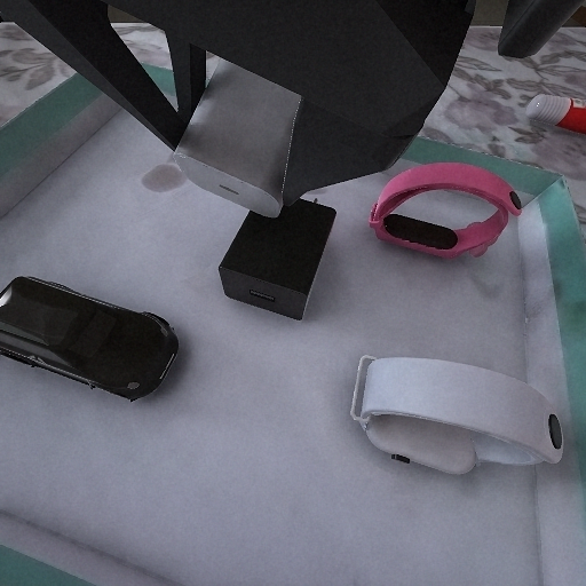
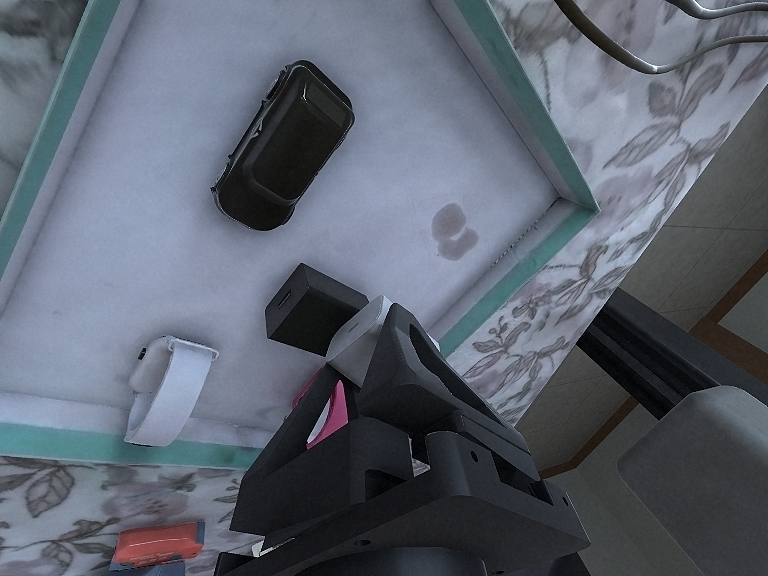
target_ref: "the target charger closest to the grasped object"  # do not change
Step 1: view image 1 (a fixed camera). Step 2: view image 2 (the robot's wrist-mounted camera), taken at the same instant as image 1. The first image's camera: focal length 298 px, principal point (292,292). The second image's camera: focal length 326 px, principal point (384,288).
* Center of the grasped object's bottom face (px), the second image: (385,335)
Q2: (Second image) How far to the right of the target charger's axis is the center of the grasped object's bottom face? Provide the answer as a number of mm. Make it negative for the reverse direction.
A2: +30.9
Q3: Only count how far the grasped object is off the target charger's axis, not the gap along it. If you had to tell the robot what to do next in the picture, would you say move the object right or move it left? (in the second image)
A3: I'd say move it left.
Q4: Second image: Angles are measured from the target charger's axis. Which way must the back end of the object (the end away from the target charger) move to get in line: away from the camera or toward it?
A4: Away from the camera
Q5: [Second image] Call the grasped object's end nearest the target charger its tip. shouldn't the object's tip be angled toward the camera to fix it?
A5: yes
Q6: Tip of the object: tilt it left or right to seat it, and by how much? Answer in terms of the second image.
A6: Left by 21°
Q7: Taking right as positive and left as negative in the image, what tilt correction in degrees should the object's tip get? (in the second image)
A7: -21°
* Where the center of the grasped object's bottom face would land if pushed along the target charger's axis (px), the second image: (375,316)
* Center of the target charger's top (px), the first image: (281,235)
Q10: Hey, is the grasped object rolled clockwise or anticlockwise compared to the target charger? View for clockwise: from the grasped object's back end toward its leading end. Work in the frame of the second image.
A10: Clockwise
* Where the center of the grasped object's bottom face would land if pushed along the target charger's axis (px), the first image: (253,190)
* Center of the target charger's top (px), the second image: (325,330)
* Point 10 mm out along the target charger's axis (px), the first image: (282,219)
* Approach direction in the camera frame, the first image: [-0.07, 0.48, 0.87]
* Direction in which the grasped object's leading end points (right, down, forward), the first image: [-0.09, 0.07, 0.99]
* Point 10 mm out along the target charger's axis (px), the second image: (329,342)
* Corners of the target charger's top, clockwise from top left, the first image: (262,186), (336,208), (305,294), (217,265)
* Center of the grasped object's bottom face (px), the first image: (251,161)
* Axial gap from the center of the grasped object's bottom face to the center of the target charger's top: 17.0 mm
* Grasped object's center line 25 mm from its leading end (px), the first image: (249,126)
